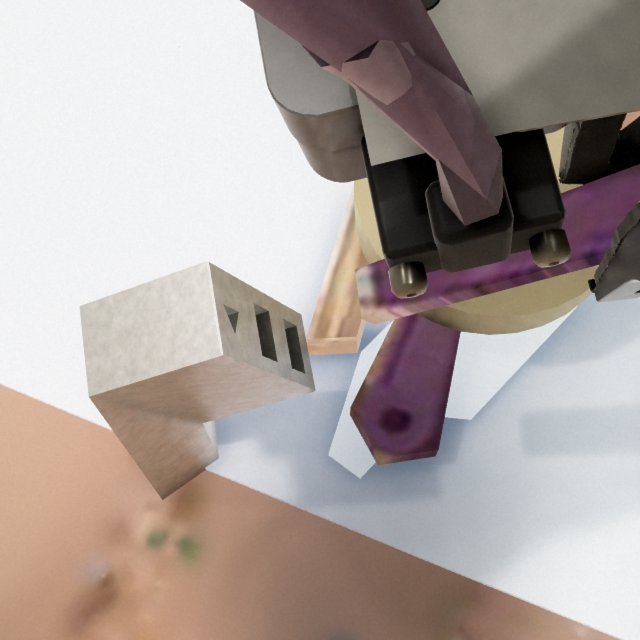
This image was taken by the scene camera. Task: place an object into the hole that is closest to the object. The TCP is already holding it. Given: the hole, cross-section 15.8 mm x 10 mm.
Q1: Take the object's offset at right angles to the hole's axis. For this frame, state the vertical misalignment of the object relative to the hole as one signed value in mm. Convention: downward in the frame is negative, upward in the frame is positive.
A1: +1.1 mm

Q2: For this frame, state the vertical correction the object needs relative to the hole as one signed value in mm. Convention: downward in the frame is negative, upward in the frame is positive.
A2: -1.1 mm

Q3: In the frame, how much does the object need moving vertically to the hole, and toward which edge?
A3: 1.1 mm, toward the bottom edge

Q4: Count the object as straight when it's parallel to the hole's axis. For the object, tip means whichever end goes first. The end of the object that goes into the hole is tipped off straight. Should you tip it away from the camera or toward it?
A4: toward

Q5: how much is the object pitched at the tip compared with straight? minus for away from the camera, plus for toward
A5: -4°

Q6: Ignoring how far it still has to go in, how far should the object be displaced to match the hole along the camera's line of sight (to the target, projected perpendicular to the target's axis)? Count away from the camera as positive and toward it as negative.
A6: +1.9 mm

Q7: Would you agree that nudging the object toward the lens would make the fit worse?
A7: Yes
